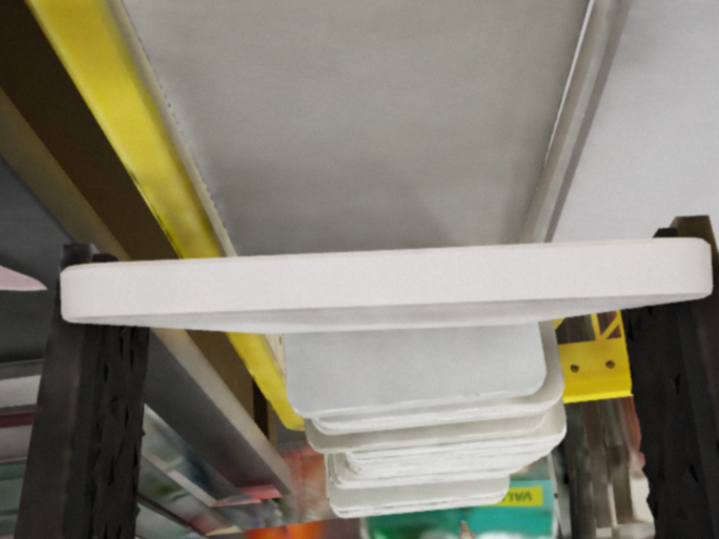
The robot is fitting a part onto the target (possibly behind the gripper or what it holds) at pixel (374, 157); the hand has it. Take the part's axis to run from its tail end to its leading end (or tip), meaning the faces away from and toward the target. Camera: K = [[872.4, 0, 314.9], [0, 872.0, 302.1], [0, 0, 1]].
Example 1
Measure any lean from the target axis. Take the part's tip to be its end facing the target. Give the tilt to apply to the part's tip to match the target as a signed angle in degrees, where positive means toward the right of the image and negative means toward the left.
-4°
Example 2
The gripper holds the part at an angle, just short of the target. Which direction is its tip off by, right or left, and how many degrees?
Right, 4 degrees
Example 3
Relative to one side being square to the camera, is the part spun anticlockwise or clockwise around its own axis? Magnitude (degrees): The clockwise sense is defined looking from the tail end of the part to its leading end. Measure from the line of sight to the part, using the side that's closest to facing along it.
anticlockwise, 1°
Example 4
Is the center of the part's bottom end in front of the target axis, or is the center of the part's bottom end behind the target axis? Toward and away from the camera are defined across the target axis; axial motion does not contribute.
behind
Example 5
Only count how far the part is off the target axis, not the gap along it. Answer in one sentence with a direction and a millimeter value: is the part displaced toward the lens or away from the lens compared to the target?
It is displaced 3.1 mm away from the lens.
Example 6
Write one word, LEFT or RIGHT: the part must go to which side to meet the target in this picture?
RIGHT
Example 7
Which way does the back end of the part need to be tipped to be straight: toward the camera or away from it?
The back end needs to be tipped toward the camera.
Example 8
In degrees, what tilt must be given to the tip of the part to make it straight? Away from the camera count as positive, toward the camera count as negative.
+19°
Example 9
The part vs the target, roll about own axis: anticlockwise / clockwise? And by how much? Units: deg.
anticlockwise, 1°
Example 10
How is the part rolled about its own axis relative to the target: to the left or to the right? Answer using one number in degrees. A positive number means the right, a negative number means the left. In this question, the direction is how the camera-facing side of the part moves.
-1
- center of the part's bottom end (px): x=383, y=292
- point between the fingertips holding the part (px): x=378, y=272
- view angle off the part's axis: 87°
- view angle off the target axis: 59°
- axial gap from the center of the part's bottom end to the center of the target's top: 28.7 mm
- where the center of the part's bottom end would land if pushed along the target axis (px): x=368, y=166
